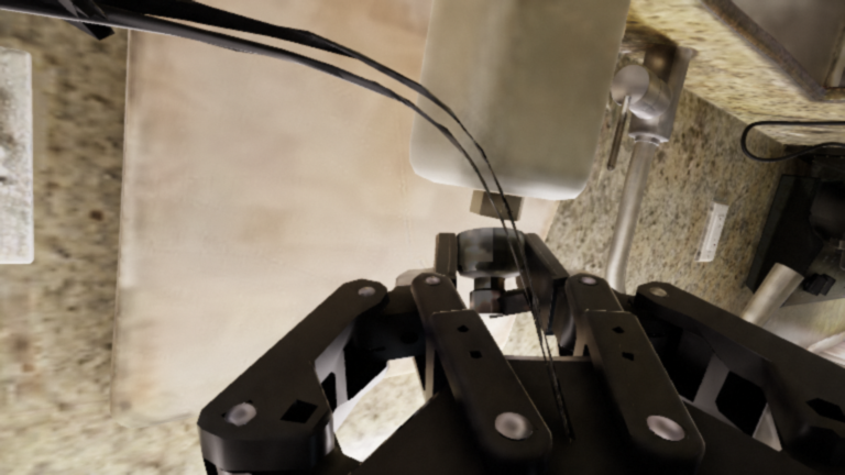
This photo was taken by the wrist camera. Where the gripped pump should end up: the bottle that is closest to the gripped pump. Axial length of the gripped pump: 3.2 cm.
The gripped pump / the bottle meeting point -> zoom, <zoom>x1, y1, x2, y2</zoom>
<zoom>410, 170, 600, 360</zoom>
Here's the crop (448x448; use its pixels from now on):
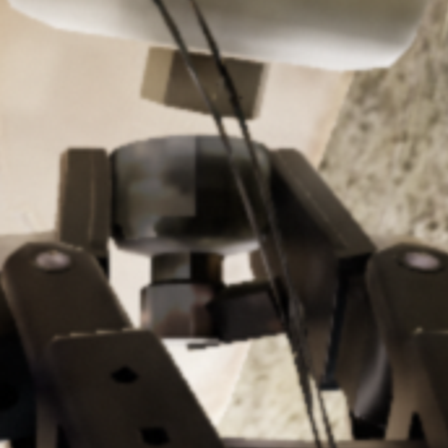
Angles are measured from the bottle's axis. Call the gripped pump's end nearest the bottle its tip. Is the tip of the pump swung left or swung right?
It's swung left.
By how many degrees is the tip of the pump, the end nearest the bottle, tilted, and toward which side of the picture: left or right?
11° to the left
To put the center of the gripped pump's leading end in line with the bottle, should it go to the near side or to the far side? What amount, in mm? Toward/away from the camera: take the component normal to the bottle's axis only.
Unclear from this view: probably between 9.0 mm to the near side and 11.0 mm to the far side. I'd look again from closer, or from another side.
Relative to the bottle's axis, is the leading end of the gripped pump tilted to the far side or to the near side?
far side
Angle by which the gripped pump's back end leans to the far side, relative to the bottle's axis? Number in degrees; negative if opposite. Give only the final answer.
-22
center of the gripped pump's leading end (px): (188, 152)
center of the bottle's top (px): (199, 107)
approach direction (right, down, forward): [0.18, -0.97, -0.17]
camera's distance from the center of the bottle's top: 16.9 cm
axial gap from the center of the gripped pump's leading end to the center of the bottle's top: 7.0 mm
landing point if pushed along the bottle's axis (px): (196, 109)
